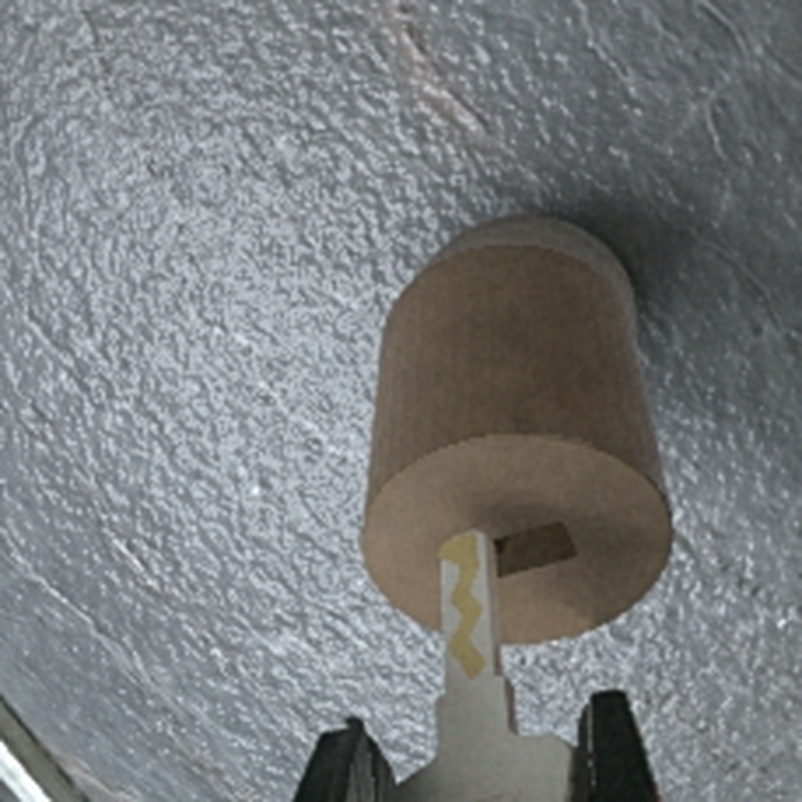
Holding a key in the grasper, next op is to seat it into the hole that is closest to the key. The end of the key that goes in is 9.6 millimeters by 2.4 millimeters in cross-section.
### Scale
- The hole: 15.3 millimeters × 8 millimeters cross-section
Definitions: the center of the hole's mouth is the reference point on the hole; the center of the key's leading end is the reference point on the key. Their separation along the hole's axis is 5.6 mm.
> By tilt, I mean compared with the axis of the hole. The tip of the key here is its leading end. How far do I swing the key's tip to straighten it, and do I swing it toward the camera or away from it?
5°, away from the camera

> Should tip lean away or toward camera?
away

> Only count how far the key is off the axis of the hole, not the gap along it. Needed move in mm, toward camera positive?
-9 mm

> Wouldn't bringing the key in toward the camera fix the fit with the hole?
No

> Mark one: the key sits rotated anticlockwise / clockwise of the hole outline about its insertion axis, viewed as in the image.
anticlockwise

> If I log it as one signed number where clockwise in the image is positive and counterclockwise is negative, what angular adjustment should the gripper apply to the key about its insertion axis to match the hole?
11°
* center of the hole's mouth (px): (518, 553)
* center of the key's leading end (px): (465, 537)
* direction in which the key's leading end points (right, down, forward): [-0.03, -0.66, 0.75]
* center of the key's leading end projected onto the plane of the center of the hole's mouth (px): (464, 507)
